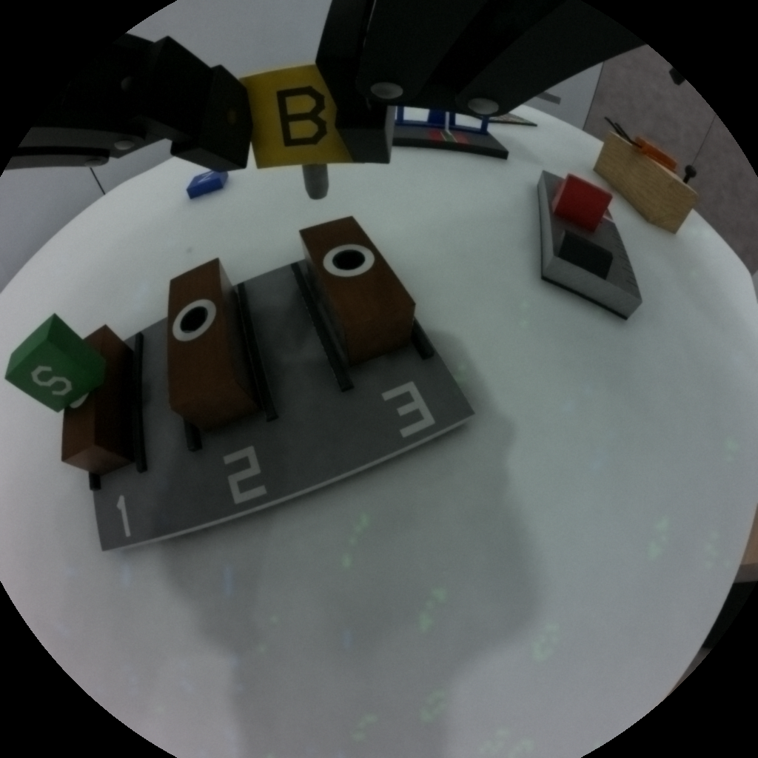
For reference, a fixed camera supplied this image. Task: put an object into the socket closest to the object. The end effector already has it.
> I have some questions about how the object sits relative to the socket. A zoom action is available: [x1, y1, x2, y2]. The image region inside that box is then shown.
[220, 30, 490, 300]
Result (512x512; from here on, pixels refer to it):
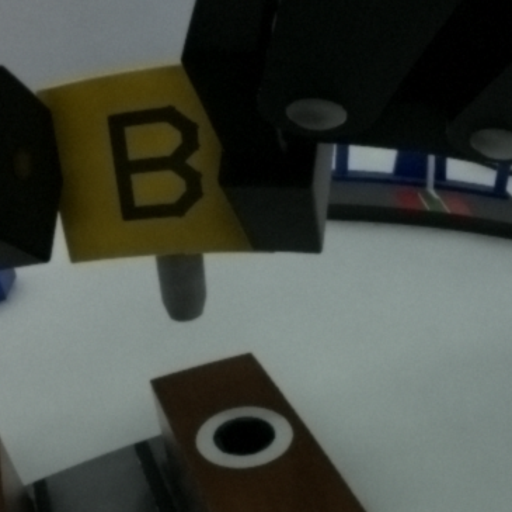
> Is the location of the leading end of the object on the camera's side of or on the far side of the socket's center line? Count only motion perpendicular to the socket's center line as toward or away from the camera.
far side
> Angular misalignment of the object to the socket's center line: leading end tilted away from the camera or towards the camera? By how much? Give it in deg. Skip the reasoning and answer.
1° towards
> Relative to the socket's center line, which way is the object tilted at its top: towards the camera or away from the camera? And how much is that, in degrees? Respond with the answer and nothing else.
1° away
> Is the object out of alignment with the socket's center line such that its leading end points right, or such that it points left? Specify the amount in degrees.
1° left
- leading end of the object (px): (186, 315)
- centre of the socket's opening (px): (244, 435)
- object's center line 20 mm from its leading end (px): (170, 178)
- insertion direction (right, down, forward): [0.00, 0.46, 0.89]
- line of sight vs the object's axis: 64°
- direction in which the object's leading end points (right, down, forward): [-0.01, 0.47, 0.88]
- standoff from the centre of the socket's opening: 17 mm
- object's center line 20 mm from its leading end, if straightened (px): (168, 179)
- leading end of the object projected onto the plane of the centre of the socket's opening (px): (200, 407)
